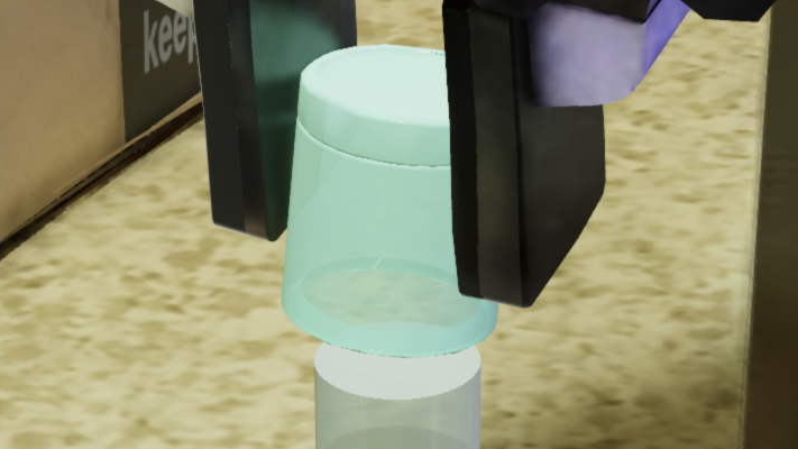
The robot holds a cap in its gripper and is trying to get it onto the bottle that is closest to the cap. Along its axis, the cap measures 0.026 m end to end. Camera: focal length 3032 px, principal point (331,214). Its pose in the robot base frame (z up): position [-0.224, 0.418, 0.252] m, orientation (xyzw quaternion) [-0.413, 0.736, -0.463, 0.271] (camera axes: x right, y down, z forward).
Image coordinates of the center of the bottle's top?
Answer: (397,359)
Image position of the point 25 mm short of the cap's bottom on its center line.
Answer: (411,86)
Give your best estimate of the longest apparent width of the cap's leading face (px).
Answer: 216 px
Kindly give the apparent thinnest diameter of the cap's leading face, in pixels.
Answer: 88 px
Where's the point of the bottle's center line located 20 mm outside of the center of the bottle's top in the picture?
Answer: (396,186)
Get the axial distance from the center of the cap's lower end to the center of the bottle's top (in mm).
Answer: 6.4 mm
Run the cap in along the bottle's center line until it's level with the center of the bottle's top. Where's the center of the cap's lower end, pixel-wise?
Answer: (389,366)
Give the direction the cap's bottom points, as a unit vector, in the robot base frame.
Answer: [0.01, 0.11, -0.99]
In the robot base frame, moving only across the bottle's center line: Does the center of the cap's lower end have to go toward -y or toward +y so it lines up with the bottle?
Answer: -y
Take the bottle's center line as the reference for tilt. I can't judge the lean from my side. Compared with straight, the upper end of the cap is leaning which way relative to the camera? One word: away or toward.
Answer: away
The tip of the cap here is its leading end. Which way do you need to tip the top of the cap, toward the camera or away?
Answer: toward
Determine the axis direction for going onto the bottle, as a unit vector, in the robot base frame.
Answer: [0.00, 0.00, -1.00]
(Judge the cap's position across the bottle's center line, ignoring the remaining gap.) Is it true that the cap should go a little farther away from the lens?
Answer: Yes
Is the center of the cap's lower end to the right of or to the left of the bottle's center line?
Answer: left
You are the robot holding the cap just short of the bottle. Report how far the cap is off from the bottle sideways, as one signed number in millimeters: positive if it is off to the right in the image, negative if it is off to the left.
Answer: -0.9 mm
